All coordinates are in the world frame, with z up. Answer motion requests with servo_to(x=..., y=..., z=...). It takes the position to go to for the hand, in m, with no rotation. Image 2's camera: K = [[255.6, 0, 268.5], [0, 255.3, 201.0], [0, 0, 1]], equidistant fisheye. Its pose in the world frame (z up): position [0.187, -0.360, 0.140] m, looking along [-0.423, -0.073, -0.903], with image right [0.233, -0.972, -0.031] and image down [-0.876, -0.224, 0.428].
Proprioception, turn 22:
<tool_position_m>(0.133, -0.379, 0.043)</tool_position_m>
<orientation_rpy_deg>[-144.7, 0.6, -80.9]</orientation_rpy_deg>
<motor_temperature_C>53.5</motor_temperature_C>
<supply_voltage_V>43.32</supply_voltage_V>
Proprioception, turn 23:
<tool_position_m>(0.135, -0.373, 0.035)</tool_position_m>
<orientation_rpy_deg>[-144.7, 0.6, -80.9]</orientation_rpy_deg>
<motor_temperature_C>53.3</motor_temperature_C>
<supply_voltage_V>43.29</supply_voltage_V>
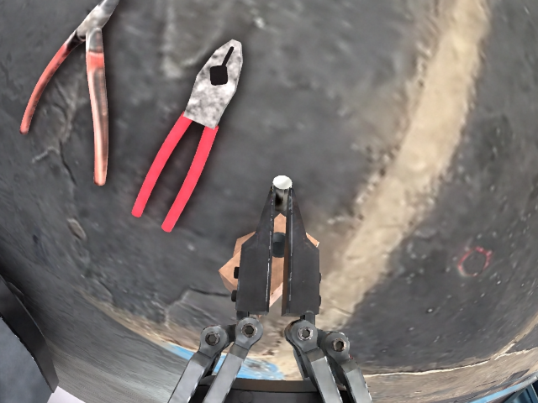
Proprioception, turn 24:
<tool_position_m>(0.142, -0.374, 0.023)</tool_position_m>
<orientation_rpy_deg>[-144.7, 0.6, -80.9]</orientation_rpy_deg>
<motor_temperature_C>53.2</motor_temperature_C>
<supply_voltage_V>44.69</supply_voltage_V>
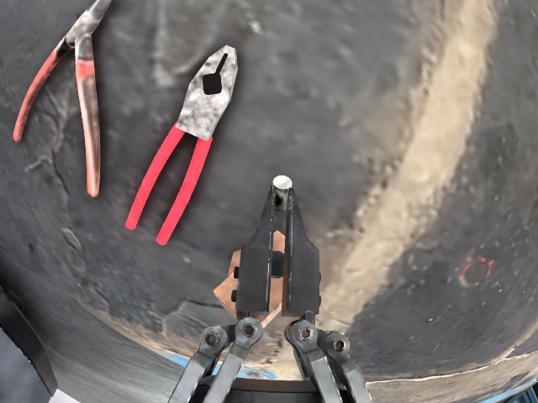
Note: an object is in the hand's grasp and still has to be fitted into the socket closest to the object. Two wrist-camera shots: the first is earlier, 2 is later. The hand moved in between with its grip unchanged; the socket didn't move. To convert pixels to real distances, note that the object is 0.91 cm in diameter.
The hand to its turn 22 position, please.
servo_to(x=0.133, y=-0.379, z=0.043)
